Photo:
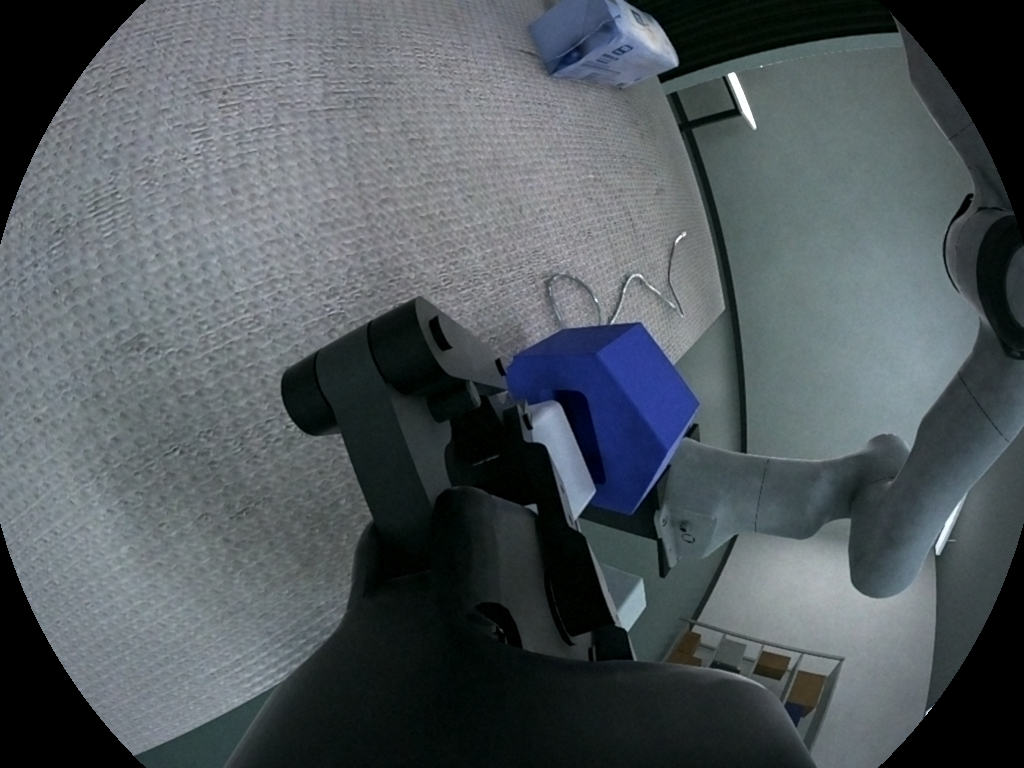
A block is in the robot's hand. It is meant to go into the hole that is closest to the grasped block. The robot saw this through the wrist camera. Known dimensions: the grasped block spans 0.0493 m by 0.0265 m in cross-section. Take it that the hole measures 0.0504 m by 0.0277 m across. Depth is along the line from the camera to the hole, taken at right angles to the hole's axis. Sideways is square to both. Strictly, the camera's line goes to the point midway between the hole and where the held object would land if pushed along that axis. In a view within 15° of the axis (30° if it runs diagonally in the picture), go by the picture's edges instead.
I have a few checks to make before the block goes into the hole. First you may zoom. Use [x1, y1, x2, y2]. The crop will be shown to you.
[450, 340, 660, 550]
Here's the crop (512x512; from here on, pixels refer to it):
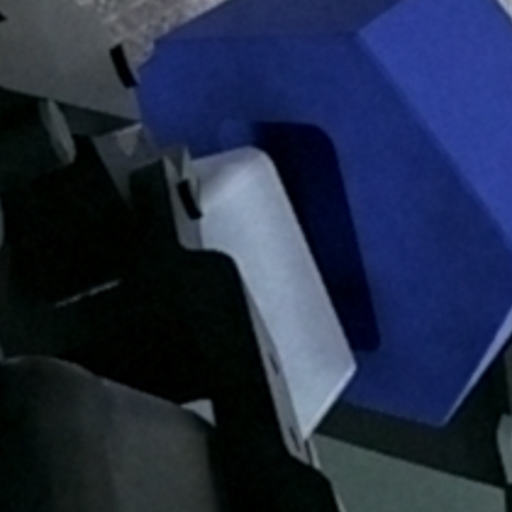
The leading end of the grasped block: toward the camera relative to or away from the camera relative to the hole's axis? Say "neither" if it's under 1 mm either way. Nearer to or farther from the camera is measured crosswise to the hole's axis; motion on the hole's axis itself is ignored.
away
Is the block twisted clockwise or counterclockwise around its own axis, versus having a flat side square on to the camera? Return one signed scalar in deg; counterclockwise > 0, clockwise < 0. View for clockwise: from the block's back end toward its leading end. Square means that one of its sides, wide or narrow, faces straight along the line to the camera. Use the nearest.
-29
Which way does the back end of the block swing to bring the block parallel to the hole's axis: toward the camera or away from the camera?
away
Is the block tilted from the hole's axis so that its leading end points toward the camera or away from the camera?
away
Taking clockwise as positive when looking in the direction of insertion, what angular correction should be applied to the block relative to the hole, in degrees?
11°
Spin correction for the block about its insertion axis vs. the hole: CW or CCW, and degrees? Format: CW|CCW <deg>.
CW 11
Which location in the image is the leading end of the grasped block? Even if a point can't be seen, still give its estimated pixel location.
(257,275)
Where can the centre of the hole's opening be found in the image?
(300,239)
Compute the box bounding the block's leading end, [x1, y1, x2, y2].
[153, 142, 361, 385]
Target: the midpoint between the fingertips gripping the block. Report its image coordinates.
(195,332)
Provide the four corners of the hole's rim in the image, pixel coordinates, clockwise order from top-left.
(213,118), (328,124), (384,356), (277,330)
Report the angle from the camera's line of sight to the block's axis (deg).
44 degrees
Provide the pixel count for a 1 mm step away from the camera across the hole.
3.3
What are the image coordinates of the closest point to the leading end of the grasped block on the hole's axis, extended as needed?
(264,271)
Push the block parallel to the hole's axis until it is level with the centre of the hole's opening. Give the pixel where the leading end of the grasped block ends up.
(293,244)
